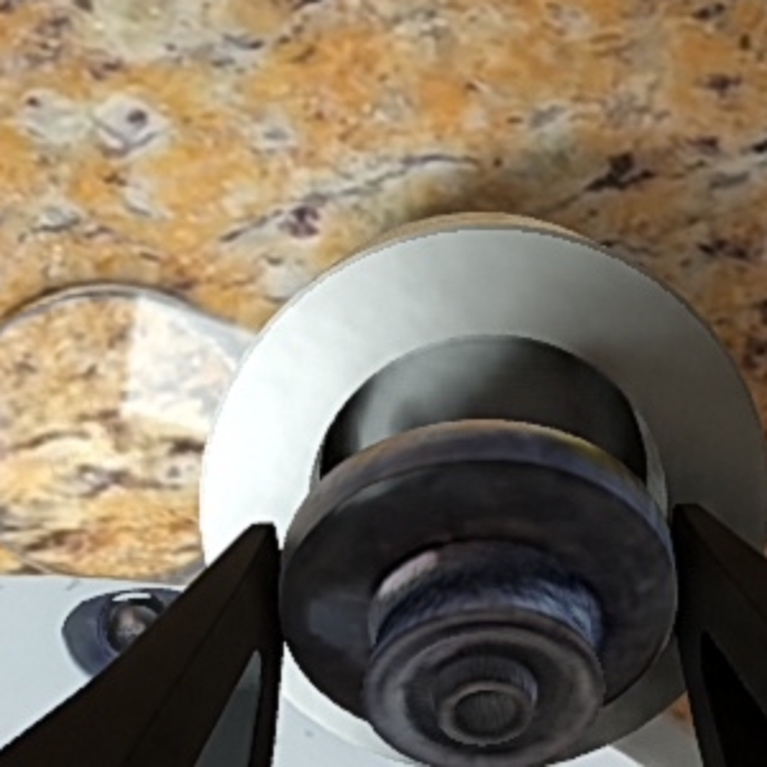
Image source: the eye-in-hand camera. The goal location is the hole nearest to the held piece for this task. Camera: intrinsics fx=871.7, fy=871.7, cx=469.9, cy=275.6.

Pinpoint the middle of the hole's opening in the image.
[487, 510]

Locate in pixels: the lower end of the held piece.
[477, 577]

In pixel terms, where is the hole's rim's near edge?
[470, 334]

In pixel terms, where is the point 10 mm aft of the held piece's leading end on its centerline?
[480, 642]

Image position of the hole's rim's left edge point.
[308, 529]

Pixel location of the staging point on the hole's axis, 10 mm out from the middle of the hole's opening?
[491, 540]

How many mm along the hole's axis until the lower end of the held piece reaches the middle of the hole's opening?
11.7 mm

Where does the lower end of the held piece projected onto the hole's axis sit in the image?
[492, 546]

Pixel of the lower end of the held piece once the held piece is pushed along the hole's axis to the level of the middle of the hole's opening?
[474, 539]

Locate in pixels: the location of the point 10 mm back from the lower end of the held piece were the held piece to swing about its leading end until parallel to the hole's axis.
[480, 617]

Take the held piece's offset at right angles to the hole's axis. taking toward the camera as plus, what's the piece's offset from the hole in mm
-3.9 mm

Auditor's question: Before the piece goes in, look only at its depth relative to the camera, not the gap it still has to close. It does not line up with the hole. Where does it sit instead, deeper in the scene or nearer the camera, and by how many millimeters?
Deeper in the scene, 3.9 mm

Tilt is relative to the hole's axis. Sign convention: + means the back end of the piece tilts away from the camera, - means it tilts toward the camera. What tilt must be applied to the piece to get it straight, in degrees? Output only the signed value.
-21
